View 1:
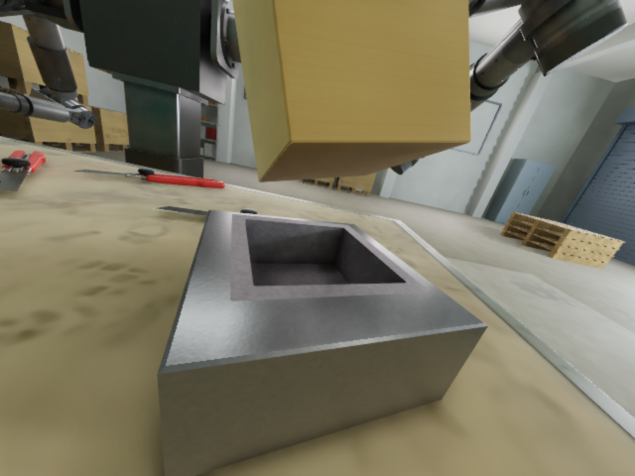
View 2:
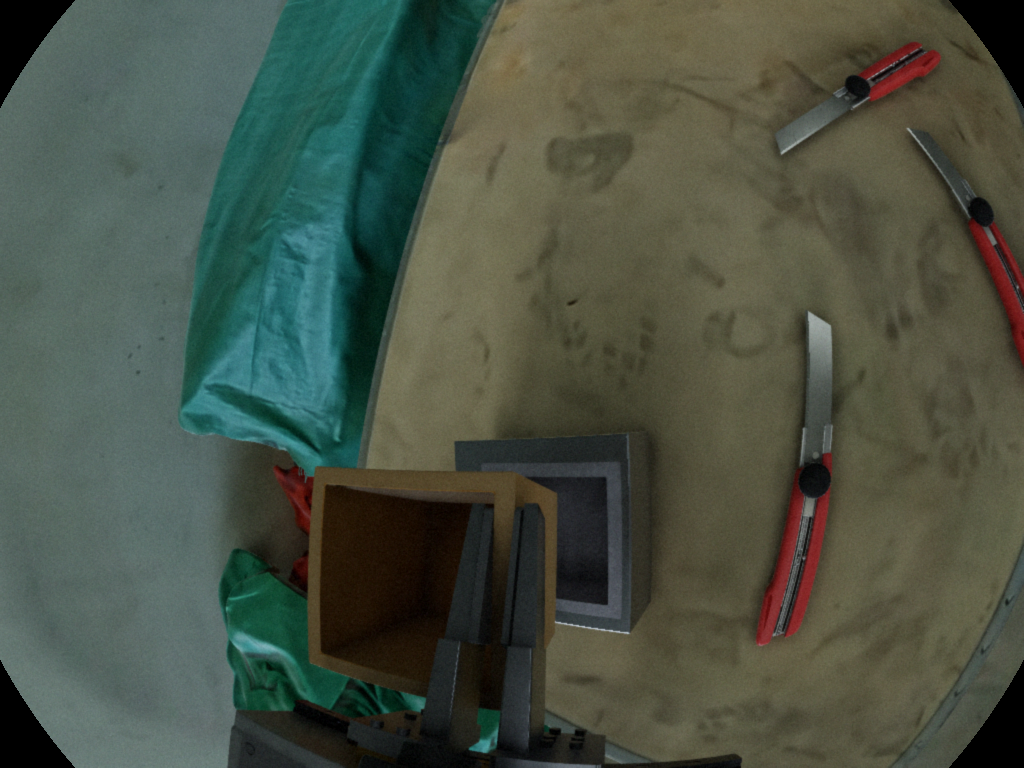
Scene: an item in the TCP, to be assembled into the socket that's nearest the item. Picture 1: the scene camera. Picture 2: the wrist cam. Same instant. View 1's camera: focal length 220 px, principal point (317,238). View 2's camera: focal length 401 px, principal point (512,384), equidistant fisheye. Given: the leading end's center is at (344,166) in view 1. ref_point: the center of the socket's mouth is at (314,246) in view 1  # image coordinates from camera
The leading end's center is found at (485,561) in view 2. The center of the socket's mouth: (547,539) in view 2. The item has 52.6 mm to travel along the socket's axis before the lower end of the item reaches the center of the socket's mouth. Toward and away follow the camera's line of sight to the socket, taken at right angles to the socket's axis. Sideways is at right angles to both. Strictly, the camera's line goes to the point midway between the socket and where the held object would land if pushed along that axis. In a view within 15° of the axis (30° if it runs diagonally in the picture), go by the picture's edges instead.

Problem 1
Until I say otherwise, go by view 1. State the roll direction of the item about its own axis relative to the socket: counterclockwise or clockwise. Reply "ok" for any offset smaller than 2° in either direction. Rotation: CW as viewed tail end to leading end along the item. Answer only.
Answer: ok
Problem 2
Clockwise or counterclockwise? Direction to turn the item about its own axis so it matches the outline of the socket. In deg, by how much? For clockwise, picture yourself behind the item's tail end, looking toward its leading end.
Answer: 1° clockwise
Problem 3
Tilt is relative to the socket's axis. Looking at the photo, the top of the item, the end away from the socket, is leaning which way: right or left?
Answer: left
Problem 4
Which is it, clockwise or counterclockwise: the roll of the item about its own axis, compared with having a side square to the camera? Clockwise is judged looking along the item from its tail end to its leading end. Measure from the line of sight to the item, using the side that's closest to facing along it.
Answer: Counterclockwise
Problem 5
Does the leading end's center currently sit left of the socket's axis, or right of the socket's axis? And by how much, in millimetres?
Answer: 5.9 mm right
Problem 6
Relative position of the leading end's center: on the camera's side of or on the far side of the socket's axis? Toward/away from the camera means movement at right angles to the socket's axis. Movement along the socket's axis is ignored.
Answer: Camera's side
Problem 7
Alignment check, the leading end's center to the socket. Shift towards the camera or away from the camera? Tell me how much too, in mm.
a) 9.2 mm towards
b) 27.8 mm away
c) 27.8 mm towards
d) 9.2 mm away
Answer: d
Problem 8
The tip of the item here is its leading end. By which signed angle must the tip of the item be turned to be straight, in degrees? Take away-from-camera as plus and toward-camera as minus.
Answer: +12°
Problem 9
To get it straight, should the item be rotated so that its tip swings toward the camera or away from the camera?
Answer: Away from the camera
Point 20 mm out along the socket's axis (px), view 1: (321,217)
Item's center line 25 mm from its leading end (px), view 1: (339,116)
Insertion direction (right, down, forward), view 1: [-0.21, 0.91, 0.36]
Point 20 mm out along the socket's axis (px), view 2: (531,547)
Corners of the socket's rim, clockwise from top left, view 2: (492,475), (606,476), (608,605), (497,587)
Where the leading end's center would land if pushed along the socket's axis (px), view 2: (533,540)
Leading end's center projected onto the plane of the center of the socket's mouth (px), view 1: (322,254)
